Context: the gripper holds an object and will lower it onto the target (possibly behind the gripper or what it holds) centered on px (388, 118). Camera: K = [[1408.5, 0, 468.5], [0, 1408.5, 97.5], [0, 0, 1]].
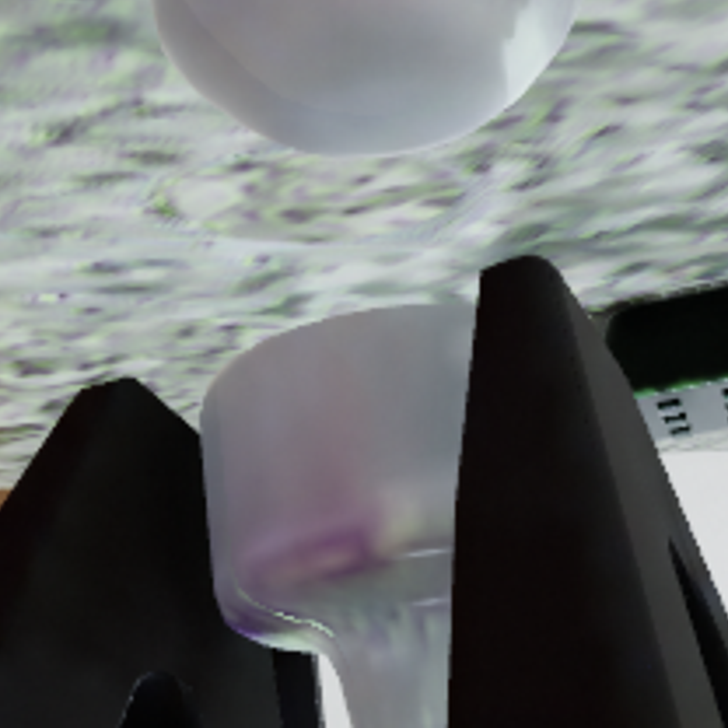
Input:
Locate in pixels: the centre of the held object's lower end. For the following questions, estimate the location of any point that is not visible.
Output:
(390, 378)
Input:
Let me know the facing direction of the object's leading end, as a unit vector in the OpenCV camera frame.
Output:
[-0.15, -0.83, 0.54]
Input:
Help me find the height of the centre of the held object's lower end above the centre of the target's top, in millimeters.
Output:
17.1
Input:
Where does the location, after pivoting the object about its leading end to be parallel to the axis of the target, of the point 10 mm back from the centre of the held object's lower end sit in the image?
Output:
(411, 548)
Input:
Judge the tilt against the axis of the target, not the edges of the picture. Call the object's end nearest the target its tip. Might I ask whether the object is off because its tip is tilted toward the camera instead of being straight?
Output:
No
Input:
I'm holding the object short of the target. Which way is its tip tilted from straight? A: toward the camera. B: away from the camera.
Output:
B
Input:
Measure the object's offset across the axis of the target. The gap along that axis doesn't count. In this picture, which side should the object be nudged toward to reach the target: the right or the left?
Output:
It should be nudged toward the right.
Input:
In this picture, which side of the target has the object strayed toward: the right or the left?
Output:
It has strayed toward the left.
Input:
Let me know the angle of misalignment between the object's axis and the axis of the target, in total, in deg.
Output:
8.4
